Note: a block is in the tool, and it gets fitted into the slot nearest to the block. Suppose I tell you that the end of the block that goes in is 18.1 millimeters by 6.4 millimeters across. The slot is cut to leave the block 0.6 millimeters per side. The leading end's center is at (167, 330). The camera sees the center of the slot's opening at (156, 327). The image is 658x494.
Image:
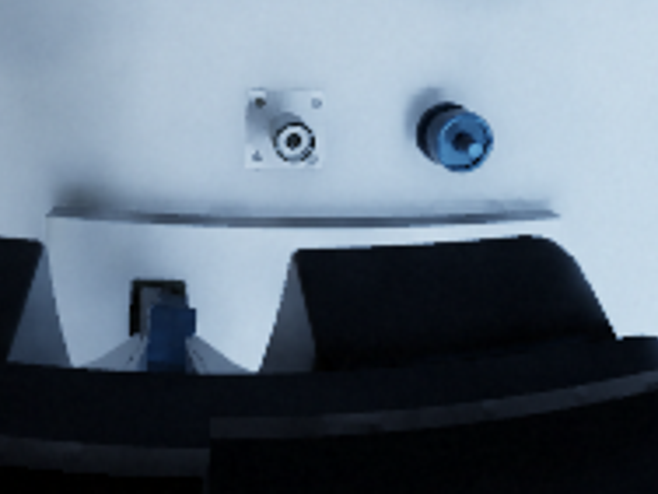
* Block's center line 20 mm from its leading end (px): (165, 371)
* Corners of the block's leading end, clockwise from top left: (158, 291), (188, 295), (175, 367), (146, 364)
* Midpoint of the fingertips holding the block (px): (164, 352)
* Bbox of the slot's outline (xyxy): [137, 286, 176, 366]
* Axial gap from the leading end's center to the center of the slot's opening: 1 mm
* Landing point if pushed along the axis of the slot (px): (167, 328)
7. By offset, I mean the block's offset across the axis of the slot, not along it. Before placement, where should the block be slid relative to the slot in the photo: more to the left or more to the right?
It should be slid more to the left.
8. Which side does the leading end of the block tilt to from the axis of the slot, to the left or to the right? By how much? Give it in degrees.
Left, 1°
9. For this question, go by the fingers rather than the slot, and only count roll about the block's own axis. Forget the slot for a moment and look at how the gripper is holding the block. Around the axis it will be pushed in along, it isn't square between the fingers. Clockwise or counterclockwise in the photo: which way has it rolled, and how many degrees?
clockwise, 7 degrees
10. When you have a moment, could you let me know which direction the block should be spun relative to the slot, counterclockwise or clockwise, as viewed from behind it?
Counterclockwise
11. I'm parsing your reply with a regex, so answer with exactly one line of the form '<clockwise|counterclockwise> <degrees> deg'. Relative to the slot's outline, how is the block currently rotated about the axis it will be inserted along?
clockwise 6 deg
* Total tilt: 1°
